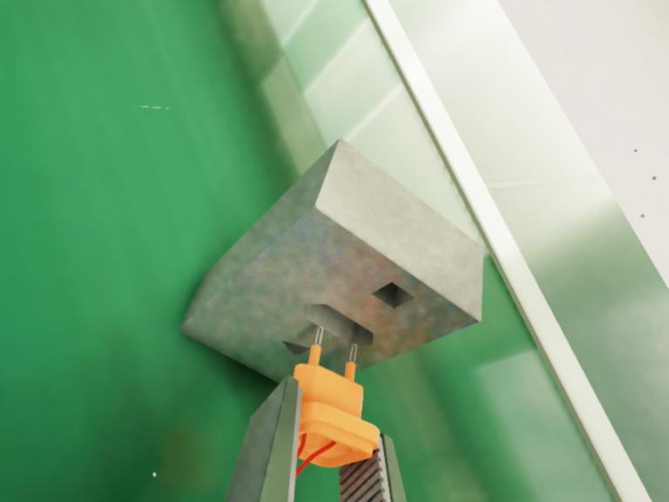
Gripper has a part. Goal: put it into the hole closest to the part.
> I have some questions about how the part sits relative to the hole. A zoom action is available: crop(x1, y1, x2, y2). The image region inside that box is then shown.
crop(190, 252, 440, 502)
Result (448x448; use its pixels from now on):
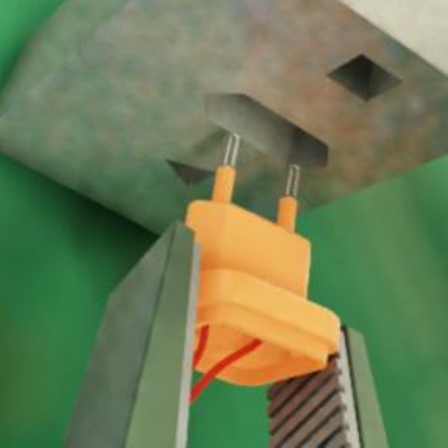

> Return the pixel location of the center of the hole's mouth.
(266, 131)

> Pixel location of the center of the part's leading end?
(263, 151)

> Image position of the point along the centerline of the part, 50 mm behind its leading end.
(229, 377)

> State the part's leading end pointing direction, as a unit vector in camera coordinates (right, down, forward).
[0.13, -0.75, 0.64]

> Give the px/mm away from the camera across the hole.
2.3

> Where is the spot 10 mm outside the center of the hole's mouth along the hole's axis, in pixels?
(257, 170)

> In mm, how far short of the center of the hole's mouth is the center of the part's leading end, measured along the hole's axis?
1 mm

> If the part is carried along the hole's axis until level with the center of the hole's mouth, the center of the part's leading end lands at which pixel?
(264, 146)

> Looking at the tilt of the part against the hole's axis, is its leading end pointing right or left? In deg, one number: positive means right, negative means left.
-5

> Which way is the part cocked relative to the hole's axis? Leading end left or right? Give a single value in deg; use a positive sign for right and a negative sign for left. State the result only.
-5

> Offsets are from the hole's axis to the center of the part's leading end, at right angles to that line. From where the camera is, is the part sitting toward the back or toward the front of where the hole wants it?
back

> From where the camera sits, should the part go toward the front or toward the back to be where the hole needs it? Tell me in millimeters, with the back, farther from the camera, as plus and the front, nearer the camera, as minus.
-7 mm
